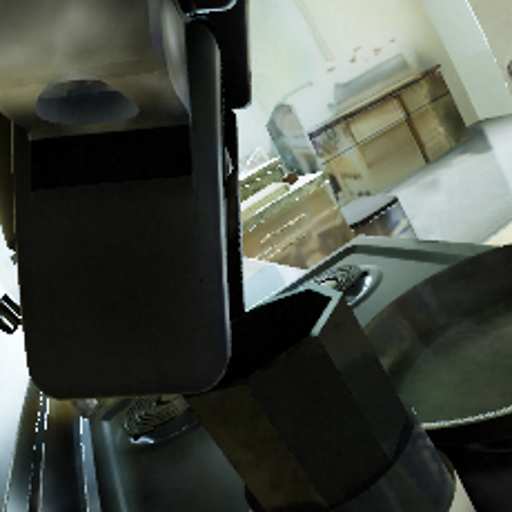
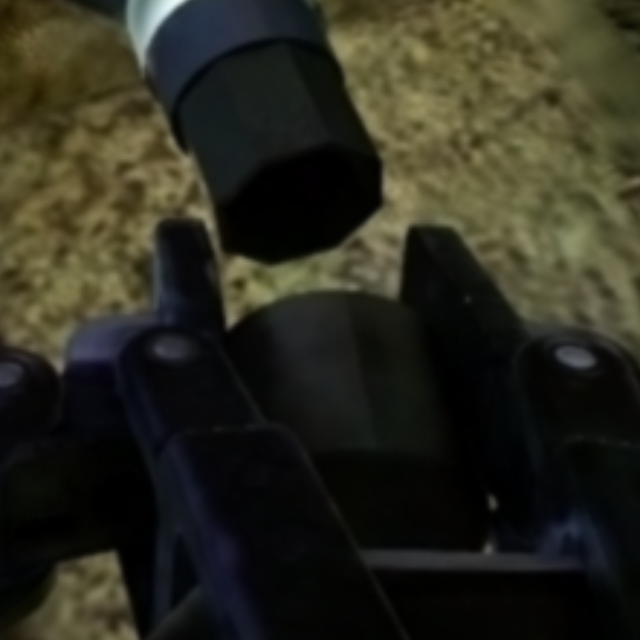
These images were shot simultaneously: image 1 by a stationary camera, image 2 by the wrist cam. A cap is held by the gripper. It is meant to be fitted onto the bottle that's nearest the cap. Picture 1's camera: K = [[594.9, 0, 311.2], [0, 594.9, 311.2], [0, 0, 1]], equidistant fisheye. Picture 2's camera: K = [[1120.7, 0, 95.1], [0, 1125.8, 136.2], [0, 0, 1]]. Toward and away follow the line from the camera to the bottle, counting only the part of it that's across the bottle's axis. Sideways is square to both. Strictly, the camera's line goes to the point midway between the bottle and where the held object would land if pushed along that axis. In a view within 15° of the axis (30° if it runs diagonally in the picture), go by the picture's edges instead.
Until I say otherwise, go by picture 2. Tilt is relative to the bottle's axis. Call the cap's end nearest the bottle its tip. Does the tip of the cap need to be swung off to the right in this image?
No.
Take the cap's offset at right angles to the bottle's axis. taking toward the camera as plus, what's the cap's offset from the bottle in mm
-5 mm
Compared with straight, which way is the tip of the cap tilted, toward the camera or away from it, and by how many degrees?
Away from the camera, 14.1°
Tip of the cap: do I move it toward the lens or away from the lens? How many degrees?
Toward the lens, 14.1°
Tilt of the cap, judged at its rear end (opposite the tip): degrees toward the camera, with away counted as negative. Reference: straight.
14.1°
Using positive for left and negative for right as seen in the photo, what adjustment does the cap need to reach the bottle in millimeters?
-6 mm
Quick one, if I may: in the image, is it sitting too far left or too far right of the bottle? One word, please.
left
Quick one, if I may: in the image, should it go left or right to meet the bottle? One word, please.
right
